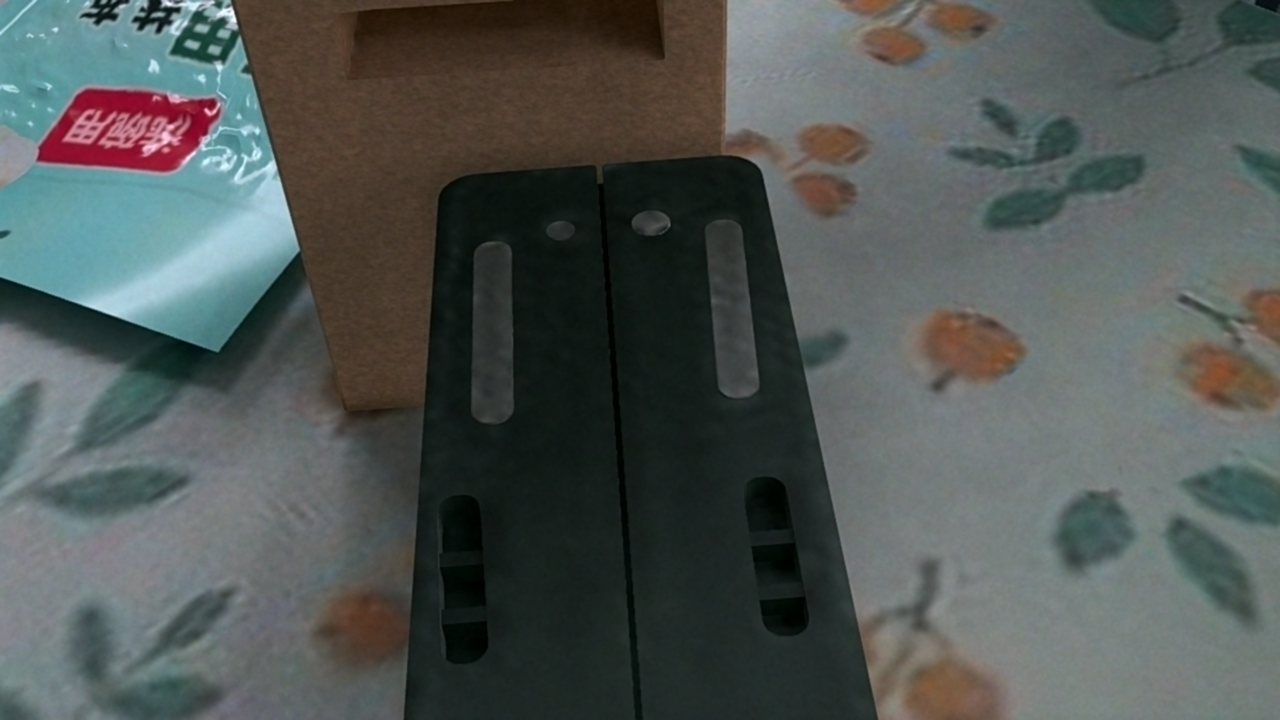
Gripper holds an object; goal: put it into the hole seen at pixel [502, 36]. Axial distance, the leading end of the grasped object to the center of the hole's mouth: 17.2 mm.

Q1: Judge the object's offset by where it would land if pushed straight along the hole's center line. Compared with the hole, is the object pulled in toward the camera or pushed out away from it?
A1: Pushed out
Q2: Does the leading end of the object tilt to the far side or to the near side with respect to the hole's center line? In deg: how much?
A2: 0 degrees
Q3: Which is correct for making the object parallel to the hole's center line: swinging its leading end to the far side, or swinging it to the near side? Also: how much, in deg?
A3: 0 degrees
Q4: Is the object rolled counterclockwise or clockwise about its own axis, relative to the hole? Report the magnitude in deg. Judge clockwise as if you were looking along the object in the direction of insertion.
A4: counterclockwise, 1 degree
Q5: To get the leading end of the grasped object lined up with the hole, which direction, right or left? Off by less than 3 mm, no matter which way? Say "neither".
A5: left
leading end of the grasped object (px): (601, 192)
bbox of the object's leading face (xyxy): [454, 153, 743, 230]
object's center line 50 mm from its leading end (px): (614, 377)
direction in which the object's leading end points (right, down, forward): [-0.07, -0.71, 0.70]
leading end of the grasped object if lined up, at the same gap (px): (501, 87)
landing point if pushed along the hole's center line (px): (597, 140)
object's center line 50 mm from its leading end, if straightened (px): (614, 376)
